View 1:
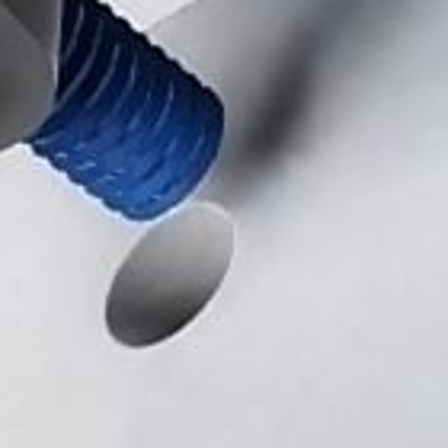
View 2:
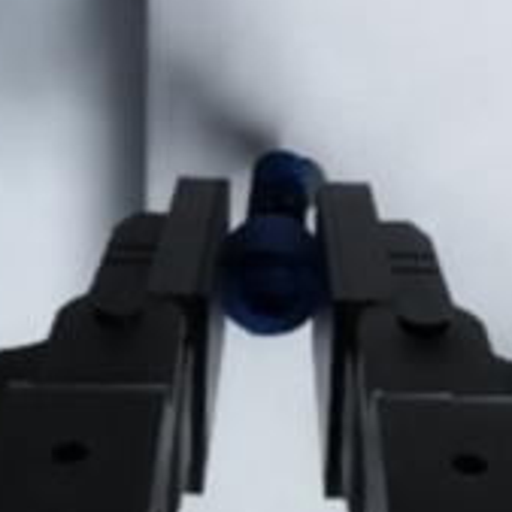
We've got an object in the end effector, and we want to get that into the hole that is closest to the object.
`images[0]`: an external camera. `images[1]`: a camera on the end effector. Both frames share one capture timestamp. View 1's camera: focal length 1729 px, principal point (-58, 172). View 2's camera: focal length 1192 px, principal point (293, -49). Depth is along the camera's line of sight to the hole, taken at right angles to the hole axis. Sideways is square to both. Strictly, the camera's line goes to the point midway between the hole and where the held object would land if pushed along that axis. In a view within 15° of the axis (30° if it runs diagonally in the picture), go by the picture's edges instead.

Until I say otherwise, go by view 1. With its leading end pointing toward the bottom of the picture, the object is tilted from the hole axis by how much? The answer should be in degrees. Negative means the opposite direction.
-2
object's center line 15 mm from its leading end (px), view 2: (274, 232)
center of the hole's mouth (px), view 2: (296, 184)
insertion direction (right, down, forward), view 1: [0.72, 0.55, 0.43]
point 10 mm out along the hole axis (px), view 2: (292, 219)
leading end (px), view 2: (280, 173)
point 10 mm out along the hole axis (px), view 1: (39, 171)
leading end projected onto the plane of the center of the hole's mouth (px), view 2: (283, 156)
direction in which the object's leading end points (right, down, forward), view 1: [0.73, 0.53, 0.43]
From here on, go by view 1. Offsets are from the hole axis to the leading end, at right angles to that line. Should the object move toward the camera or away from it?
away
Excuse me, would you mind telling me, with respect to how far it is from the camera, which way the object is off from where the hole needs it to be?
Too near the camera
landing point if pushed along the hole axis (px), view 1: (232, 209)
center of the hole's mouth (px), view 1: (166, 272)
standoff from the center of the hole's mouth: 5.3 mm
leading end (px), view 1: (168, 155)
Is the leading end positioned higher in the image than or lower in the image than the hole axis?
higher
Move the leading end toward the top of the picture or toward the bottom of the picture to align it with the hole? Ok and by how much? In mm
4.9 mm down
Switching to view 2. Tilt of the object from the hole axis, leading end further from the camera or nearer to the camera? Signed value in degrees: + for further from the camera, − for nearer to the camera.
-1
